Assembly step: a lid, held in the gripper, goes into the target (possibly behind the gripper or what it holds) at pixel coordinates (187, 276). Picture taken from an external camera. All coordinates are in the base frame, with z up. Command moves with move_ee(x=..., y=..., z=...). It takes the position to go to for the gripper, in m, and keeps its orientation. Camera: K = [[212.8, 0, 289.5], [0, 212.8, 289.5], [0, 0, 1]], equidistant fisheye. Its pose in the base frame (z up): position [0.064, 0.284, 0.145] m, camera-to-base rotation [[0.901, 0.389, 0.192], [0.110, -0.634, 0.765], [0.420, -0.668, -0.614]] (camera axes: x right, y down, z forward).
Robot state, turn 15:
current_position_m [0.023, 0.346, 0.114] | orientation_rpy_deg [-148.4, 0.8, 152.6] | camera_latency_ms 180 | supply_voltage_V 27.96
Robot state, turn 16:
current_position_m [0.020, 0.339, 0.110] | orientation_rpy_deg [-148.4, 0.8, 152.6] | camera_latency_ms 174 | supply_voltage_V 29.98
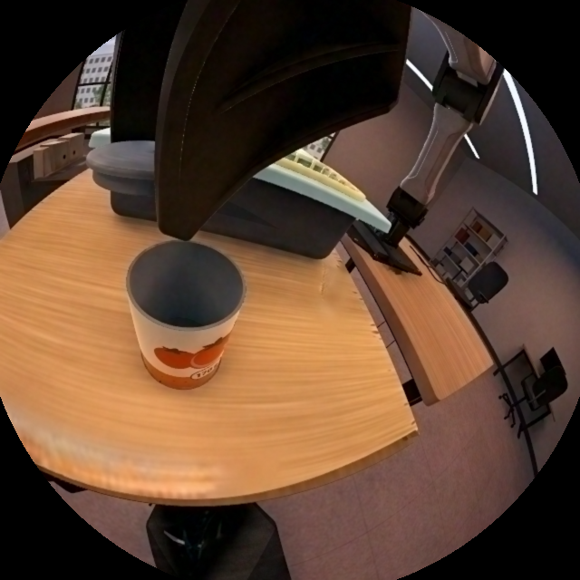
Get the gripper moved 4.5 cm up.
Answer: move_ee(x=0.020, y=0.339, z=0.155)
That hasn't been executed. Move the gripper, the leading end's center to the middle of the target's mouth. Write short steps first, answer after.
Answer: Now at [0.020, 0.339, 0.110]
Move by [0.024, -0.007, -0.029]
x: 0.020 + 0.024 = 0.044
y: 0.339 - 0.007 = 0.332
z: 0.110 - 0.029 = 0.081
So: move_ee(x=0.044, y=0.332, z=0.081)
